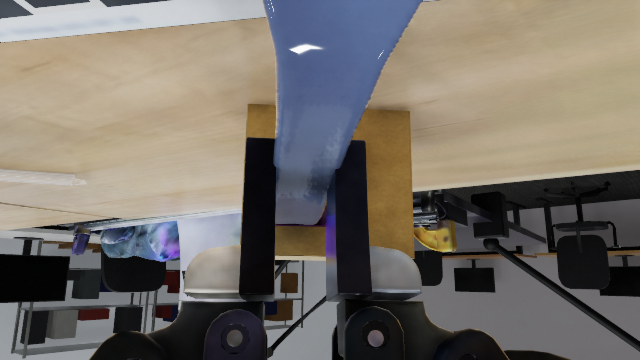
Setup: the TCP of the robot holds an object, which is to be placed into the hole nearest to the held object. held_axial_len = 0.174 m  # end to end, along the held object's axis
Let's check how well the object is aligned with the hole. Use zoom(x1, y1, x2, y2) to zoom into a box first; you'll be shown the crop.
zoom(230, 140, 360, 270)
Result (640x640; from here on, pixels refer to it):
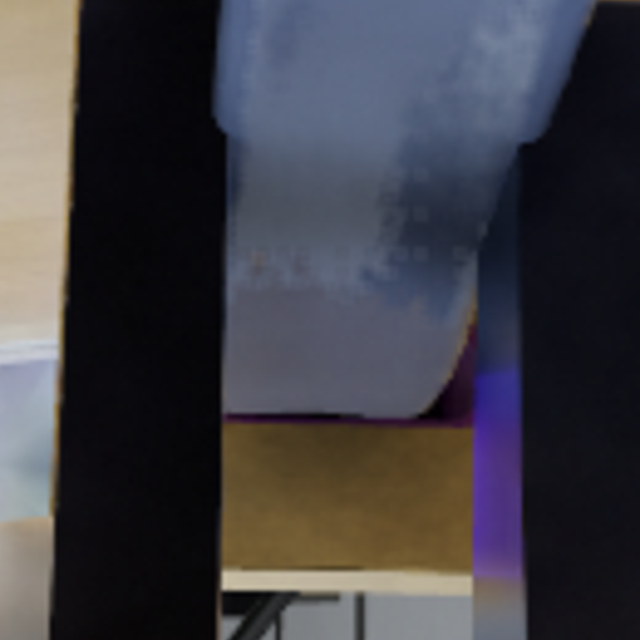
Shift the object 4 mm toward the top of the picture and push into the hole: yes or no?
No. Tilt the object's tail end 5 degrees toward the bottom of the picture, pivoting on its leading end. Then make that move, and guide it straight in.
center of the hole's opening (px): (328, 350)
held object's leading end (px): (314, 398)
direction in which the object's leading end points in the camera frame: [-0.10, 0.31, 0.95]
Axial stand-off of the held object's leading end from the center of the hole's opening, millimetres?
Can't tell exactly from nearly end-on: probably 0 to 14 mm. A look from the side would settle it.
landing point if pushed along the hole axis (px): (313, 400)
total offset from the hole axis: 4 mm
